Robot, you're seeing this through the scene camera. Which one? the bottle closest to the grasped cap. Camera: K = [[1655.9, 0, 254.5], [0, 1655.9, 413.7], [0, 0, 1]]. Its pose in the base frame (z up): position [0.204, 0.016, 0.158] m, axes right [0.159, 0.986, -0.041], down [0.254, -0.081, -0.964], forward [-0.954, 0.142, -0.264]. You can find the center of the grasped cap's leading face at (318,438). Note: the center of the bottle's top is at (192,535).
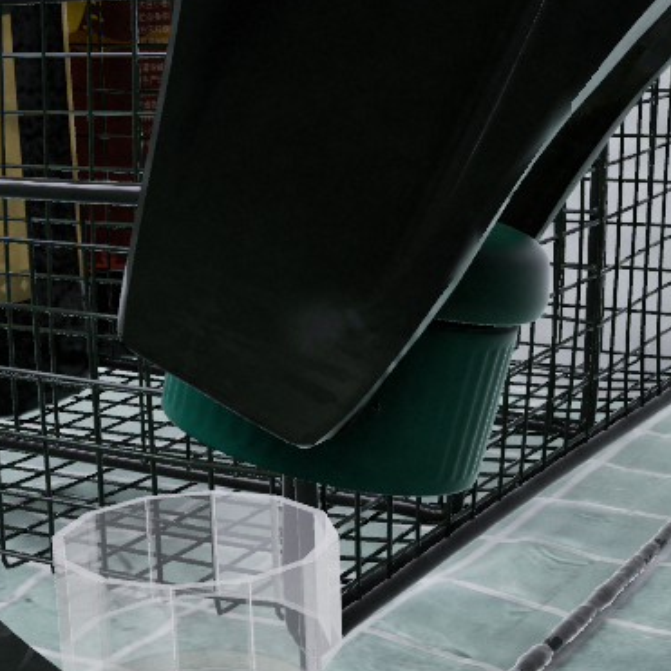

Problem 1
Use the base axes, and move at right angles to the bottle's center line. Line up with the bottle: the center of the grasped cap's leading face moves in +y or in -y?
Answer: -y
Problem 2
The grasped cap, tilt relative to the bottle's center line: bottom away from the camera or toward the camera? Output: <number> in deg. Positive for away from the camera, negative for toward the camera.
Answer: 0
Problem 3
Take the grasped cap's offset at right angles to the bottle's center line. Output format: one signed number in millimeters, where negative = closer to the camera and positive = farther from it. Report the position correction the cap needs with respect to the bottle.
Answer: 7
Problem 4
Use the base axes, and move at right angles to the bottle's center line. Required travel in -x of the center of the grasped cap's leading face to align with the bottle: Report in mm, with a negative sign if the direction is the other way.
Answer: 9
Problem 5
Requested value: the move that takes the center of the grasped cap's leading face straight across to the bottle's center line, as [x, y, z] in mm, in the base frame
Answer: [-9.1, -12.5, 0.0]
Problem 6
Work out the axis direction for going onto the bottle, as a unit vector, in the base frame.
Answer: [0.00, 0.00, -1.00]
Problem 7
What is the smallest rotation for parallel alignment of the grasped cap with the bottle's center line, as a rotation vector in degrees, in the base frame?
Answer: [15, -2, 0]
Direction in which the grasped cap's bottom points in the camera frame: [-0.22, 0.94, 0.25]
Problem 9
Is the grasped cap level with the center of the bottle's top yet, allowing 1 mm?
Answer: No
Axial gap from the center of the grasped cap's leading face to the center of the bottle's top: 12 mm
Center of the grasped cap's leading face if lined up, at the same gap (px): (187,425)
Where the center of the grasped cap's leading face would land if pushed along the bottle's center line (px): (322,552)
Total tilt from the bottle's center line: 15 deg
